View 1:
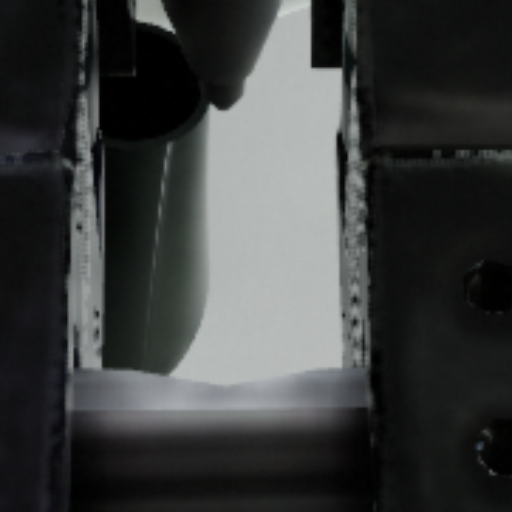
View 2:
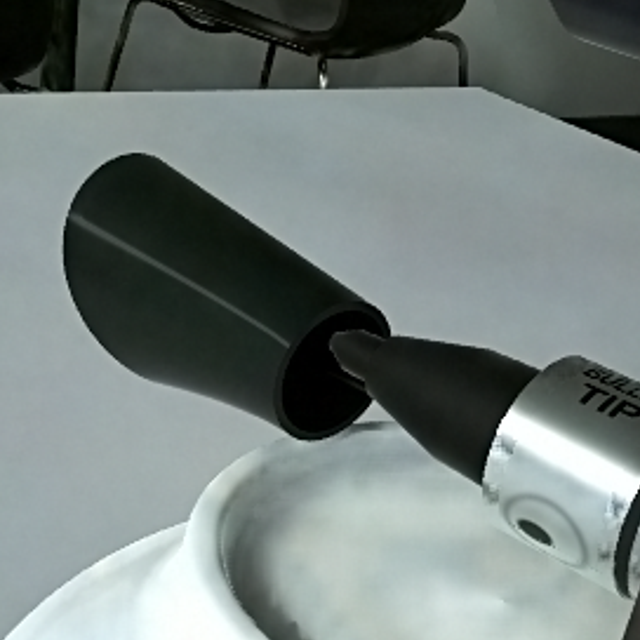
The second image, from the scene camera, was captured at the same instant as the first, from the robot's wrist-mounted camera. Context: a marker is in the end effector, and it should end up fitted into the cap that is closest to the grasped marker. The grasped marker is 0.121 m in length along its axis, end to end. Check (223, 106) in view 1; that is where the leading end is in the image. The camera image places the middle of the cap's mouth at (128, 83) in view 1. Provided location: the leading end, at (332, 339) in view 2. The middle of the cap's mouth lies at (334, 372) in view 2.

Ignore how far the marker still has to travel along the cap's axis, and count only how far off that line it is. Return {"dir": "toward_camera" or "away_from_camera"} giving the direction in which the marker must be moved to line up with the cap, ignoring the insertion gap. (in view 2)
{"dir": "away_from_camera"}
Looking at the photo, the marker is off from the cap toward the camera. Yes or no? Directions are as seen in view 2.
Yes
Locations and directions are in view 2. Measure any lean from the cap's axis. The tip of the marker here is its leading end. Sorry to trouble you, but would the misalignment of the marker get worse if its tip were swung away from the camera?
No
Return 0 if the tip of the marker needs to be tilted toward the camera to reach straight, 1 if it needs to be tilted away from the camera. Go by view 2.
1
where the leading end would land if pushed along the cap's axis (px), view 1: (215, 156)
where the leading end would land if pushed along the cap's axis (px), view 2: (285, 309)
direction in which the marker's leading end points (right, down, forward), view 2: [-0.72, -0.40, 0.57]
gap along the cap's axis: 7.0 mm
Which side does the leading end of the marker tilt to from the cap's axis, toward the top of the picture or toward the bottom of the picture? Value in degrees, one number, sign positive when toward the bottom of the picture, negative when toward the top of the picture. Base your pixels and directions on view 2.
4.8
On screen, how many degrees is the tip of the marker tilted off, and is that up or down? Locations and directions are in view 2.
4.8°, down
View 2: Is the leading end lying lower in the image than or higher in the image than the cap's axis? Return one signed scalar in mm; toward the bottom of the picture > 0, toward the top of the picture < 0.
-2.5
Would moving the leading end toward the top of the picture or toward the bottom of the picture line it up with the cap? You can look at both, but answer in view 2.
down
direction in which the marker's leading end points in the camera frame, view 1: [-0.04, 0.58, 0.81]
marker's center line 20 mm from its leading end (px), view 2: (506, 426)
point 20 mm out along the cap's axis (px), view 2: (473, 464)
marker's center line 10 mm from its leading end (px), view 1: (222, 33)
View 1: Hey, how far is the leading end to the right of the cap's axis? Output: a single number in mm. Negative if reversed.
8.7
